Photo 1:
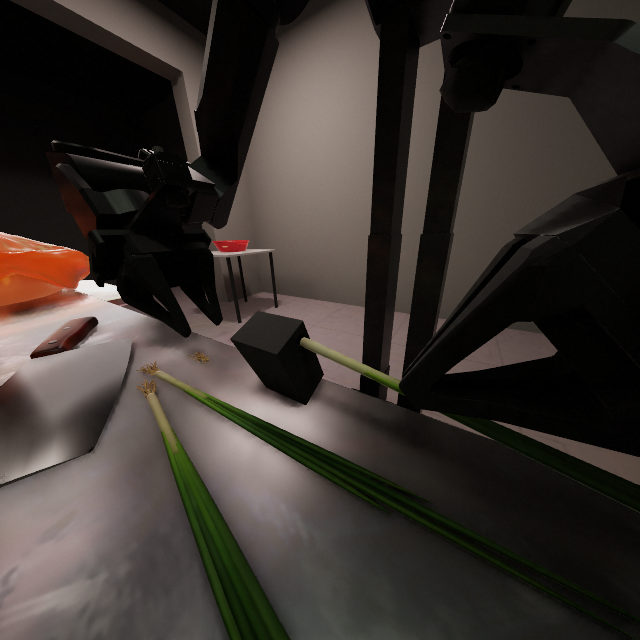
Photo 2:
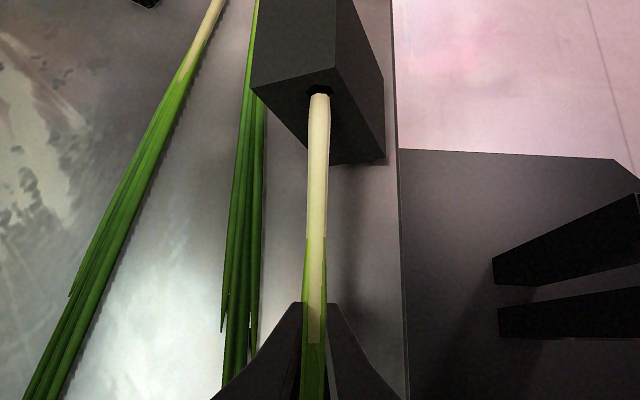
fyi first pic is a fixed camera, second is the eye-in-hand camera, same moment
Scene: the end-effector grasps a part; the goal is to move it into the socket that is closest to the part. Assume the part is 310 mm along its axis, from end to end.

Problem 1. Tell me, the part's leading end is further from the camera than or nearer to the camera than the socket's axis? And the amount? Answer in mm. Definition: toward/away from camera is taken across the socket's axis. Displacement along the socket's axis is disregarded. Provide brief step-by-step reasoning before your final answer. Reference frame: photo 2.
Photo 2: leading end at (320, 93), socket at (320, 92)
Photo 1: leading end at (300, 340), socket at (300, 340)
Let g be the gap along the axis, d the offset away from photo 2's camera, and s the offset to the right in photo 2
s ≈ 0.0 mm
In photo 2 it looks 0.2 mm out along the axis: 0.81 g + 0.59 d = 0.2
In photo 1 it looks -0.1 mm across the axis (down is positive): 0.85 d - 0.52 s = -0.1
Solving: g = 0.3 mm, d = -0.1 mm
=> Nearer, 0.1 mm

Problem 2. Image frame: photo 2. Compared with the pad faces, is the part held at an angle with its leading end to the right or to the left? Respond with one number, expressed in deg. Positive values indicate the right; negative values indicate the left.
0

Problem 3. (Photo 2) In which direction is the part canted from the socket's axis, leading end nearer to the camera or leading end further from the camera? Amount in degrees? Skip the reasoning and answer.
Nearer, 11°

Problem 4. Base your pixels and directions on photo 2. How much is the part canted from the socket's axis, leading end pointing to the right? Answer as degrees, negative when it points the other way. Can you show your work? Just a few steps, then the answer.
Leading end at (320, 93)
50 mm back along its center line: (315, 249)
If it were straight, that would be at (314, 245)
The difference has a component of 1.5 px to the right
At about 3.47 px/mm, that's 1.5 / 3.47 = 0.4 mm
Its rear end leans asin(0.4 / 50) = 0° that way
=> 0

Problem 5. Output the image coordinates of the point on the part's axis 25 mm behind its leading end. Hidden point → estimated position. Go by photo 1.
(333, 355)

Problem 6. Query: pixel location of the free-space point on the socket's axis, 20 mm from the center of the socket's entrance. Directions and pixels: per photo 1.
(326, 347)

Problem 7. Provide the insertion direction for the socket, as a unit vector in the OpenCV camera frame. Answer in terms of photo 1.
[-0.85, -0.17, 0.50]

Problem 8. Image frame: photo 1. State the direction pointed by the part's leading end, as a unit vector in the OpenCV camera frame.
[-0.84, -0.34, 0.42]

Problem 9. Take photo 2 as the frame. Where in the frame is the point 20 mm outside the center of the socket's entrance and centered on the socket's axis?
(318, 148)

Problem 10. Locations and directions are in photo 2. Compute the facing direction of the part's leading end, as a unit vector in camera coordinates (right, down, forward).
[0.03, -0.99, 0.17]

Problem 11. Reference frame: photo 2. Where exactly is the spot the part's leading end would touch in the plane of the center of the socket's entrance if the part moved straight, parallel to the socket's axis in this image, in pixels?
(320, 92)

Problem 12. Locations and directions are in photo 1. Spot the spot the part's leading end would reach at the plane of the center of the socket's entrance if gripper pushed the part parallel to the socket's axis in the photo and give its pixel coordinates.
(300, 340)

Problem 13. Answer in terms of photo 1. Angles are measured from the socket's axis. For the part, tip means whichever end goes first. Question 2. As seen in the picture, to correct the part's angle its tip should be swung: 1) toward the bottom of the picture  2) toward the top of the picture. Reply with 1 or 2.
1

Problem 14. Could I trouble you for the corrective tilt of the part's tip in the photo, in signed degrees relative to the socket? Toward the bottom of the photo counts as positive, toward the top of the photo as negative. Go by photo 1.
+9°

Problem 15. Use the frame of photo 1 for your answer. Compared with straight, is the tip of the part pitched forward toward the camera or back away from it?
The tip is pitched forward toward the camera.

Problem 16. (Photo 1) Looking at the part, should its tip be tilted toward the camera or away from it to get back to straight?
away
